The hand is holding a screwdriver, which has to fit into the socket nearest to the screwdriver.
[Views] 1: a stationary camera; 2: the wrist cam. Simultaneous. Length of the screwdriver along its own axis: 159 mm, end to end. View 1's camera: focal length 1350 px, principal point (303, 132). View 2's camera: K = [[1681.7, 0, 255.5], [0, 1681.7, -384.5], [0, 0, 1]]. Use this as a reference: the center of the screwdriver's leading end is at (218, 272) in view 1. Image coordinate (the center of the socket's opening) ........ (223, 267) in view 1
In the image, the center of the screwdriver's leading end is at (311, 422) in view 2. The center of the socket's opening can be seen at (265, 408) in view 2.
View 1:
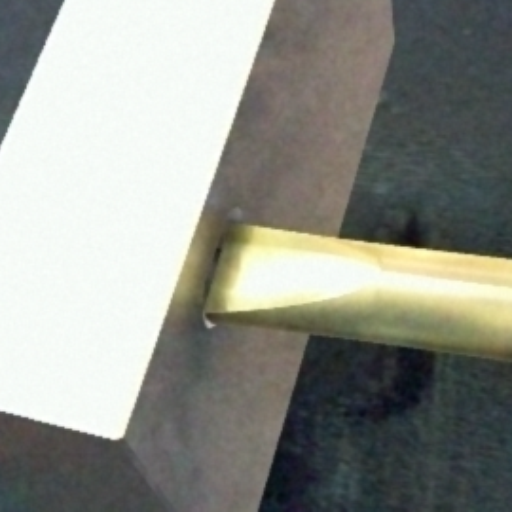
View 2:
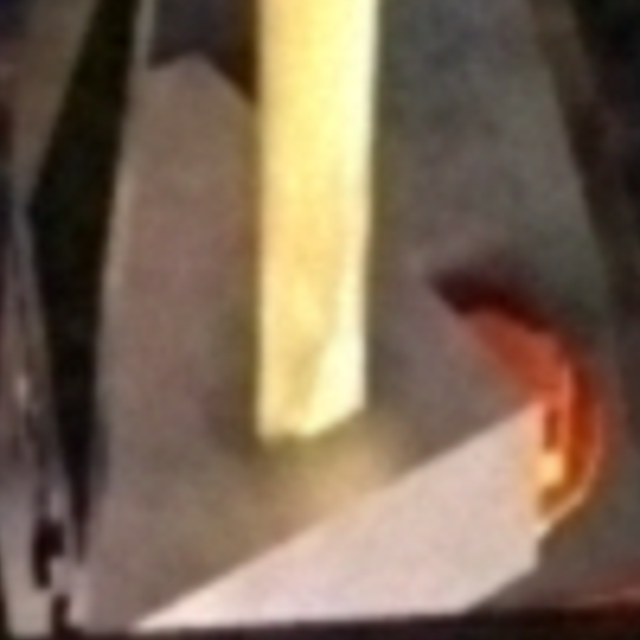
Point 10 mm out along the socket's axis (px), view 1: (300, 284)
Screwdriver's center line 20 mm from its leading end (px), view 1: (380, 293)
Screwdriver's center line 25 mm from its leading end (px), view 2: (314, 266)
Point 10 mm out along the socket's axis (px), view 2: (263, 340)
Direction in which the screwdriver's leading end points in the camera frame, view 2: [0.01, 0.88, 0.47]
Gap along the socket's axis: 1 mm
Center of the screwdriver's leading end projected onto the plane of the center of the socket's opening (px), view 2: (311, 429)
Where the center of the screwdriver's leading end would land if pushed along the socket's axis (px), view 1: (209, 270)

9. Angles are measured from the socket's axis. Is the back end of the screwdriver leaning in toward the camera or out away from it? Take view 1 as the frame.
toward

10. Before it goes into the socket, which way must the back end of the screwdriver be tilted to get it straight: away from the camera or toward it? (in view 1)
The back end must be tilted 5° away from the camera.

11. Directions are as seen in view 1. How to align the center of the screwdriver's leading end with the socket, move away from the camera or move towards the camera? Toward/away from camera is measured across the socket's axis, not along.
Away

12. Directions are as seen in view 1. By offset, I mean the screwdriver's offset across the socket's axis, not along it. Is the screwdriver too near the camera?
Yes

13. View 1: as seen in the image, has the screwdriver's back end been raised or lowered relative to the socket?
it's been raised.

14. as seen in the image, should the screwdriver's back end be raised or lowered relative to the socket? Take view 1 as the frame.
it should be lowered.

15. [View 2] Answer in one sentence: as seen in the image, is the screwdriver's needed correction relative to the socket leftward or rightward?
Its needed correction is leftward.

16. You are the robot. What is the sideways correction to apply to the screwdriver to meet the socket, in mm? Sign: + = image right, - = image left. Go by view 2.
-5 mm

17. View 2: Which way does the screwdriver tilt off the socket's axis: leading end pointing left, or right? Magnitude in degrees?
1° left
